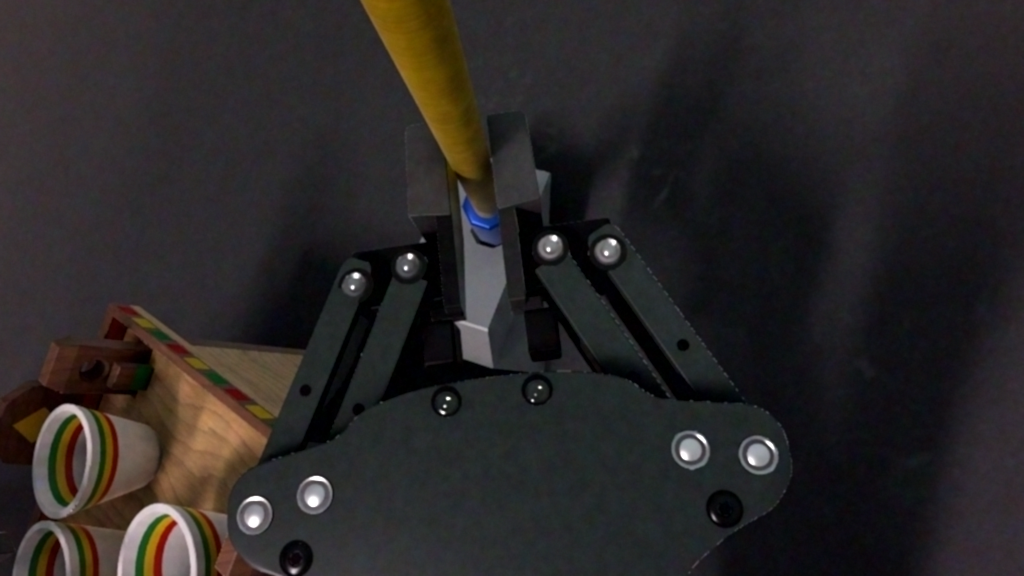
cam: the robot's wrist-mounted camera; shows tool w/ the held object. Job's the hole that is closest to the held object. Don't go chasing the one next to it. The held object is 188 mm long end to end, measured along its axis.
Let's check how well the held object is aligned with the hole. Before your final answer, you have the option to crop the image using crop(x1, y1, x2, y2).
crop(300, 60, 610, 370)
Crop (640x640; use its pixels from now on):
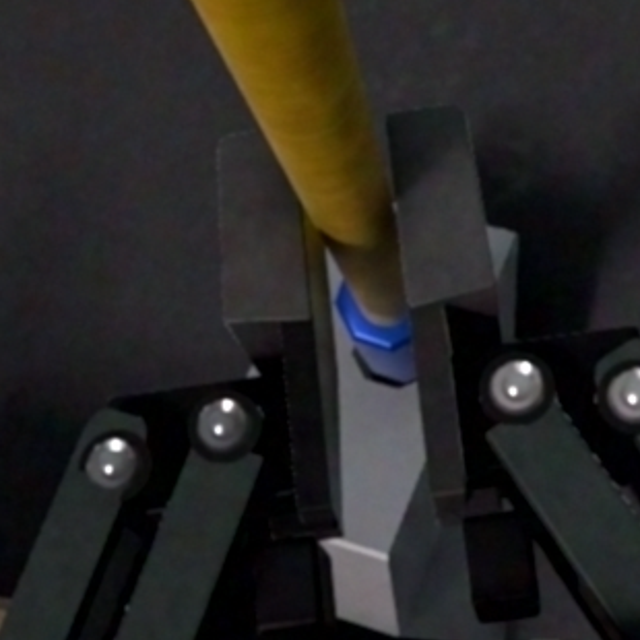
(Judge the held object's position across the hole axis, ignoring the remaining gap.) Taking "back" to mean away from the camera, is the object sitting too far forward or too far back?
too far forward
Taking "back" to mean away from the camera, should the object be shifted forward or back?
back
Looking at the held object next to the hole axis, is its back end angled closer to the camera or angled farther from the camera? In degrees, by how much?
25.3 degrees closer
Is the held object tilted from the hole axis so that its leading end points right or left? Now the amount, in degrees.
2.4 degrees right
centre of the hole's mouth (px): x=396, y=350
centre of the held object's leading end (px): x=403, y=338
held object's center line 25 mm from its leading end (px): x=394, y=315
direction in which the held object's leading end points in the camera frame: [0.03, 0.04, 1.00]
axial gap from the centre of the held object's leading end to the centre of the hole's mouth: 0.016 m
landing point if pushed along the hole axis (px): x=407, y=387
